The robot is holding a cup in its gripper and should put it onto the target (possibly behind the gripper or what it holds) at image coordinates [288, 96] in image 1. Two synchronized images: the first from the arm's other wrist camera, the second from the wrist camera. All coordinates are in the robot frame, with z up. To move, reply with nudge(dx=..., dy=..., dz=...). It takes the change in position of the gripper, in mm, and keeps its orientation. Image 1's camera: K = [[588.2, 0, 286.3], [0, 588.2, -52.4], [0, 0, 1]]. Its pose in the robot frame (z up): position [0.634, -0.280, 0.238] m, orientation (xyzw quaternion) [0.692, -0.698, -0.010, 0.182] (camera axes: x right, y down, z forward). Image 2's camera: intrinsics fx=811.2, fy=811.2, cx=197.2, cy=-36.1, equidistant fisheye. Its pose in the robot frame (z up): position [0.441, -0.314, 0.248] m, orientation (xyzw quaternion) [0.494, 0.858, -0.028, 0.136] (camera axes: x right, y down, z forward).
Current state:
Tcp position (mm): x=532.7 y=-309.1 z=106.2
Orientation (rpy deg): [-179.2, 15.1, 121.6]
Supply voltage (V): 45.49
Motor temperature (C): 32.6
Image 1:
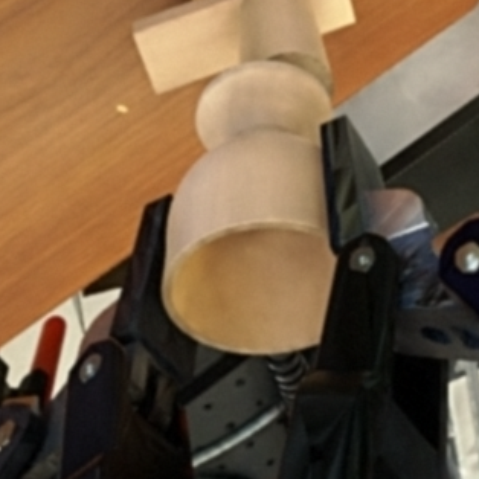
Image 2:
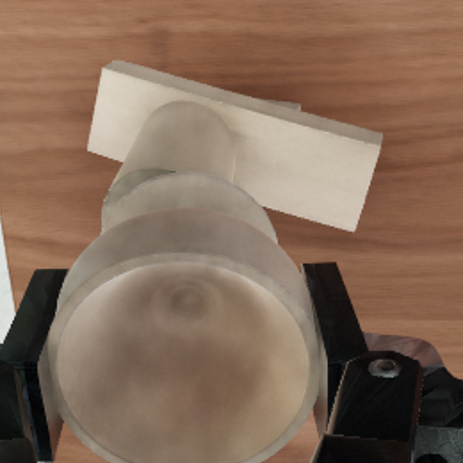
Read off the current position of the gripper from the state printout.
x=532.7 y=-309.1 z=106.2
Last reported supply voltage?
45.49 V
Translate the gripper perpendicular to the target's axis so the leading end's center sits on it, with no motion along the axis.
nudge(dx=1.4, dy=-8.9, dz=0.0)
